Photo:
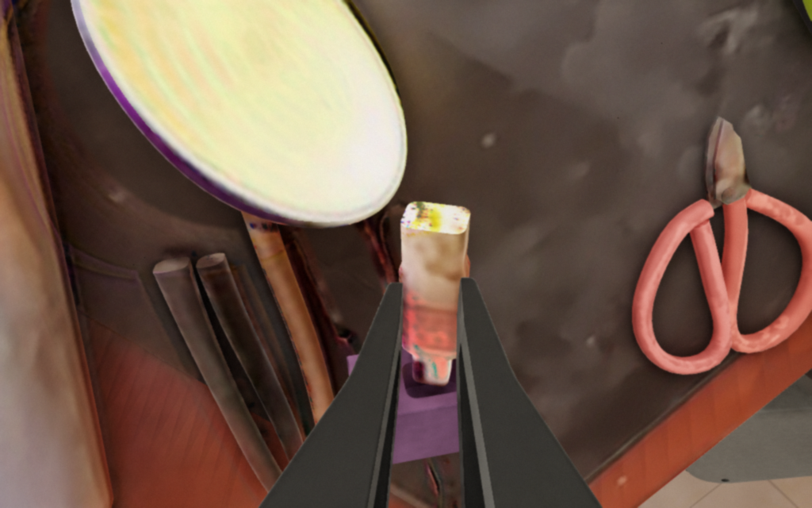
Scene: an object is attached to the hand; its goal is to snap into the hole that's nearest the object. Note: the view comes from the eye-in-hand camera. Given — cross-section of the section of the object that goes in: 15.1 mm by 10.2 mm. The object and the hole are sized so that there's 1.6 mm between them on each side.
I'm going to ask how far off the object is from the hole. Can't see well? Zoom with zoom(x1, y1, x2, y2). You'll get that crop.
zoom(320, 210, 550, 440)
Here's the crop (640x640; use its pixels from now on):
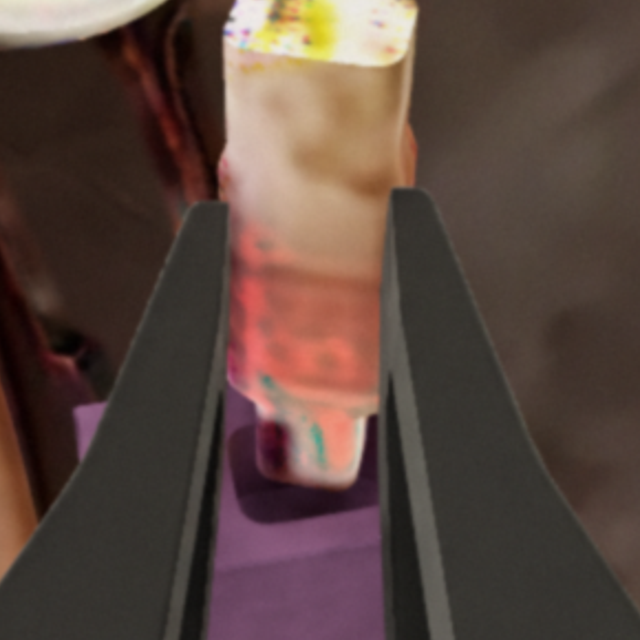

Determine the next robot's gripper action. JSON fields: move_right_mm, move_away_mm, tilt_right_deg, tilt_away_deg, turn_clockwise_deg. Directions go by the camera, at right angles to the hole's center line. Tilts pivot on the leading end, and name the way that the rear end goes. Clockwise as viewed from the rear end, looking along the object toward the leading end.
{"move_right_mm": 0.2, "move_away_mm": 0.1, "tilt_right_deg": 0, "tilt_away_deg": 0, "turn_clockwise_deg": -24}

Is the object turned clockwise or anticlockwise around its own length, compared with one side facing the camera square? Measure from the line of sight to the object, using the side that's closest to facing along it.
clockwise

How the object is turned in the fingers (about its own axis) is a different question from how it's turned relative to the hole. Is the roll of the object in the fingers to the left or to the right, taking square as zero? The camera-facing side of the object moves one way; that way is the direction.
left

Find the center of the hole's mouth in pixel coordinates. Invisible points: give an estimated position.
(313, 464)

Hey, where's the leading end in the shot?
(312, 447)

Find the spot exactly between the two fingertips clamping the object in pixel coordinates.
(306, 229)

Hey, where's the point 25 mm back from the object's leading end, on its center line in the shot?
(313, 291)

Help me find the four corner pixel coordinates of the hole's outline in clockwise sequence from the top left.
(221, 429), (379, 403), (410, 500), (243, 529)

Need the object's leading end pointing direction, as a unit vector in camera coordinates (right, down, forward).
[0.03, 0.75, 0.66]

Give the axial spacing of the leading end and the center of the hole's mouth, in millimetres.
3.0

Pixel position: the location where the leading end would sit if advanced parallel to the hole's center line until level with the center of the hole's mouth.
(312, 464)

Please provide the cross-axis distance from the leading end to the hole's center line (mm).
0.2
